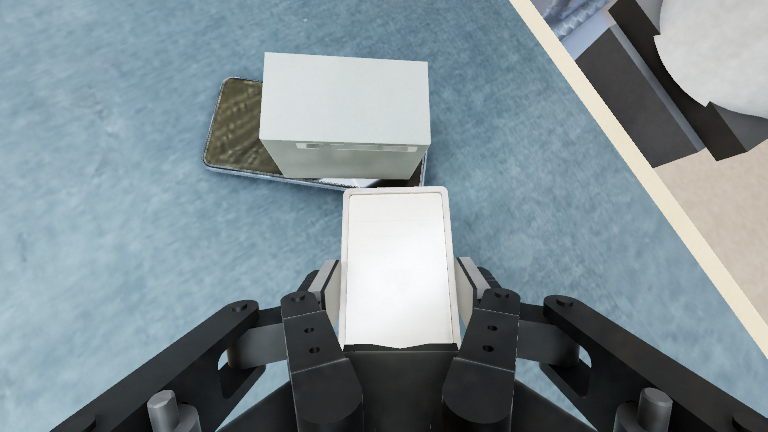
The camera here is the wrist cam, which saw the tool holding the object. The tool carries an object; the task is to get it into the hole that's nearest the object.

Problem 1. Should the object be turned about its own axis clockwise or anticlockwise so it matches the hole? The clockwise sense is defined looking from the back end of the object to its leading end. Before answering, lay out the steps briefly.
Across its leading end, its midline runs from (345, 189) to (445, 187)
Matched to the hole, that would run from (345, 186) to (443, 190)
So it's rolled about 8° anticlockwise
=> clockwise
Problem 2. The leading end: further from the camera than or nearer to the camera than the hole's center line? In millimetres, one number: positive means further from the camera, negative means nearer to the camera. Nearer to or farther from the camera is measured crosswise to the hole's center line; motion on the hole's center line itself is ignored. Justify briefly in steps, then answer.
Leading end at (395, 188), hole at (357, 147)
Gap along the axis ≈ 24.2 mm
Pushed straight in, it lands at (394, 146)
Its miss has a component of 1.0 px nearer to the camera
Scale that way ≈ 0.72 px/mm
Offset = 1.0 / 0.72 = 1.4 mm
=> -1.4
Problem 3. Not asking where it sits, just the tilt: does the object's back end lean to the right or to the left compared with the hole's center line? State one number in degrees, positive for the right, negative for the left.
0
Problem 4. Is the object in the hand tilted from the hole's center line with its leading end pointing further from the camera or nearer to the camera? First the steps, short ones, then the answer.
If it were straight, the object would be seen about 74° from end-on
It's seen about 65° from end-on
Its back end leans 74 - 65 = 9° nearer to the camera, so its leading end points further from the camera
=> further
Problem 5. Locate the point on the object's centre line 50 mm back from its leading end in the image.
(397, 281)
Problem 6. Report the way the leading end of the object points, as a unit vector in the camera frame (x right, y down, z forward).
[-0.01, -0.94, 0.34]
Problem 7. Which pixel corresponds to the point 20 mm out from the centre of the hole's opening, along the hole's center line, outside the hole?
(357, 182)
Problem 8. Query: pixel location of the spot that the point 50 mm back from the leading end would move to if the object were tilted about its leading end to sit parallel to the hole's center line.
(396, 283)
